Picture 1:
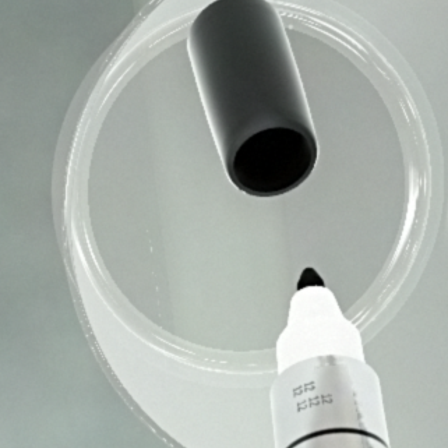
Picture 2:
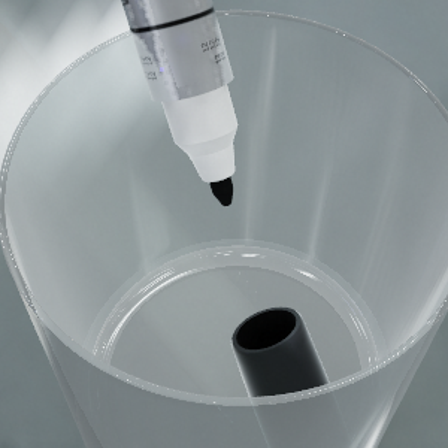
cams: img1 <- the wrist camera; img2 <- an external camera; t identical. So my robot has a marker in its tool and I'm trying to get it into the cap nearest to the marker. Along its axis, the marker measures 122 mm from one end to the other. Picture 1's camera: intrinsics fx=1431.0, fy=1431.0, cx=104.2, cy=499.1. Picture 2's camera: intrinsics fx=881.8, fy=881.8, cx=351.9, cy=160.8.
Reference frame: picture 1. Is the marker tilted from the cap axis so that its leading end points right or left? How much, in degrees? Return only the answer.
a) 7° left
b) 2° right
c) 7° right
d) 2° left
c

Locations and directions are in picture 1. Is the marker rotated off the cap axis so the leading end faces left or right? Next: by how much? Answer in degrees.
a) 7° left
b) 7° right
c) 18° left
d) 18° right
b

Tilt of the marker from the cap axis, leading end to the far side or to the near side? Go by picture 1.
near side

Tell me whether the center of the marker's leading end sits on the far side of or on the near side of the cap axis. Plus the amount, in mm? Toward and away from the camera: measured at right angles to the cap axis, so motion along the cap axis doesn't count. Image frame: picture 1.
near side, 3.3 mm
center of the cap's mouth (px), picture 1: (272, 160)
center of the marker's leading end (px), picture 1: (308, 270)
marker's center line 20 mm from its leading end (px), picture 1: (321, 368)
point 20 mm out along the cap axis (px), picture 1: (295, 237)
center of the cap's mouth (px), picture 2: (266, 329)
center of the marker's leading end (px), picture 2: (227, 205)
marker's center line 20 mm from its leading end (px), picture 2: (199, 109)
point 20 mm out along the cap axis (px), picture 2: (236, 251)
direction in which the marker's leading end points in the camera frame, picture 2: [0.22, 0.92, 0.31]
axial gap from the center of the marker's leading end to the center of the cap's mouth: 31.5 mm
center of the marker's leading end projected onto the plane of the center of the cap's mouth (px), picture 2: (276, 333)
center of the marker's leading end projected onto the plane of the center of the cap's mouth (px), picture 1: (270, 145)

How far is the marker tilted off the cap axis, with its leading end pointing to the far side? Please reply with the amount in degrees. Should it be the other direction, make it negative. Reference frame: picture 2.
-6

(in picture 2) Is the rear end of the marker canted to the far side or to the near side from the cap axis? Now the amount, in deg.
far side, 6°

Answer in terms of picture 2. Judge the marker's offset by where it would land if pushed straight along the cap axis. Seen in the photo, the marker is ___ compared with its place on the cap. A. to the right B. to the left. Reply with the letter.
A

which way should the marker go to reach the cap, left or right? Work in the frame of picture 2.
left
